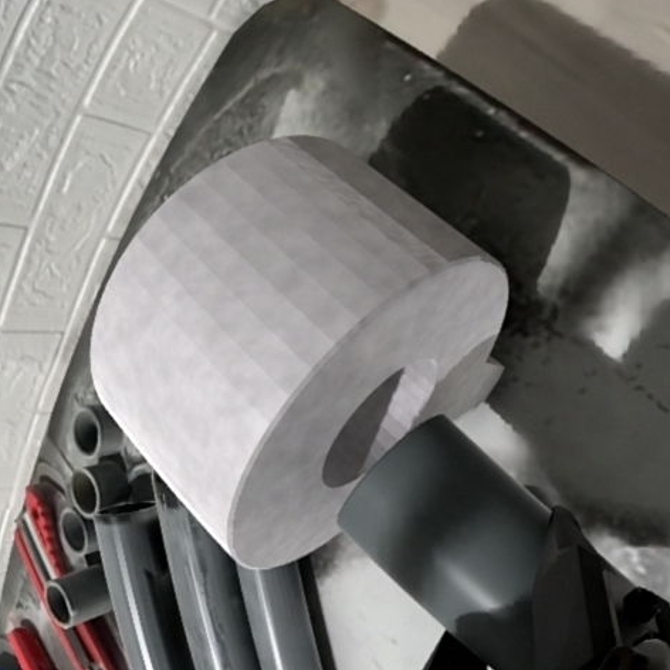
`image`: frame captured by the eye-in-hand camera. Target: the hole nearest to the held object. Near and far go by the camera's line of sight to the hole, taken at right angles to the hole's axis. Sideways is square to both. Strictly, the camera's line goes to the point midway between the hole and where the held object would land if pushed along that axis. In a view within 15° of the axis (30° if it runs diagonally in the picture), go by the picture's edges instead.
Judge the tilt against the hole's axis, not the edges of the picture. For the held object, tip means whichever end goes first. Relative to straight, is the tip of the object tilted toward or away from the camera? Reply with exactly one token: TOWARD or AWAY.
TOWARD

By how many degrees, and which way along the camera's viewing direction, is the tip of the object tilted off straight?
5° toward the camera

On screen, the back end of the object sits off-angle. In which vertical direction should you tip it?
Up

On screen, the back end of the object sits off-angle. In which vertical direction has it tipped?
Down

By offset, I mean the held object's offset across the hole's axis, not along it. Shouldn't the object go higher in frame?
Yes

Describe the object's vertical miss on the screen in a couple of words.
Too far down
